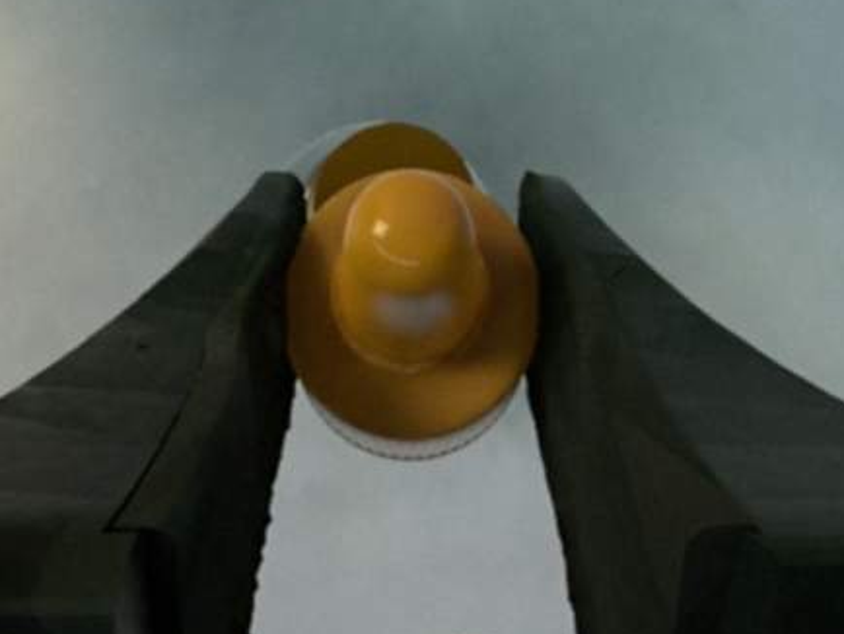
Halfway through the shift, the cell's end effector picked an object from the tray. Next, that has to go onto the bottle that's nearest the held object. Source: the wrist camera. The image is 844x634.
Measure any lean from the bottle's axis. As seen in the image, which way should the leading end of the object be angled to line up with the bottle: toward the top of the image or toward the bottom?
top
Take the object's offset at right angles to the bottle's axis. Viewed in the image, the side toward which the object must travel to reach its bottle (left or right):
Left
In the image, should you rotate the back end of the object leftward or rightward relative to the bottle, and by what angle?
Rightward, 4.5°
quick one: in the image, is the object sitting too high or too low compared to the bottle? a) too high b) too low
b
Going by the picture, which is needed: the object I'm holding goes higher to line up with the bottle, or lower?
higher
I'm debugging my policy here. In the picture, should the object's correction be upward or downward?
Upward
